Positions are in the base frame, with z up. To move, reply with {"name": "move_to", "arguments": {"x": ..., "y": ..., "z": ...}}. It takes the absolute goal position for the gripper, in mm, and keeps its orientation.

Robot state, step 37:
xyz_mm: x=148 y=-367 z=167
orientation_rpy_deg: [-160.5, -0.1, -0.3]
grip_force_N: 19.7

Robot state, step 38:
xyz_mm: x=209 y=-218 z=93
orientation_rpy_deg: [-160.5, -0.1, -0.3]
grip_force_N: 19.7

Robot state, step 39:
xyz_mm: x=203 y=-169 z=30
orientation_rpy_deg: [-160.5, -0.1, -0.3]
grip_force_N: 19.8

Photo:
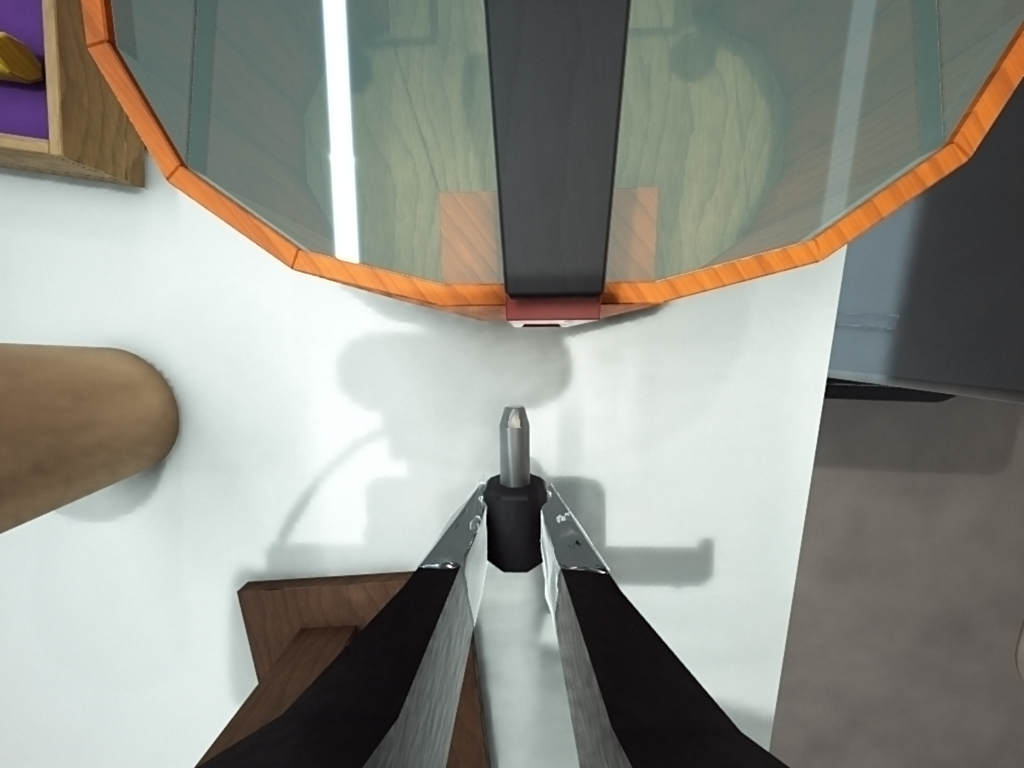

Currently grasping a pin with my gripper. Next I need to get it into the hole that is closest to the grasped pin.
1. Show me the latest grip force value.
19.8 N
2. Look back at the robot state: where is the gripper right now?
x=203 y=-169 z=30
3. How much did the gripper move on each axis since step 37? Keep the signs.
x=55 y=198 z=-137
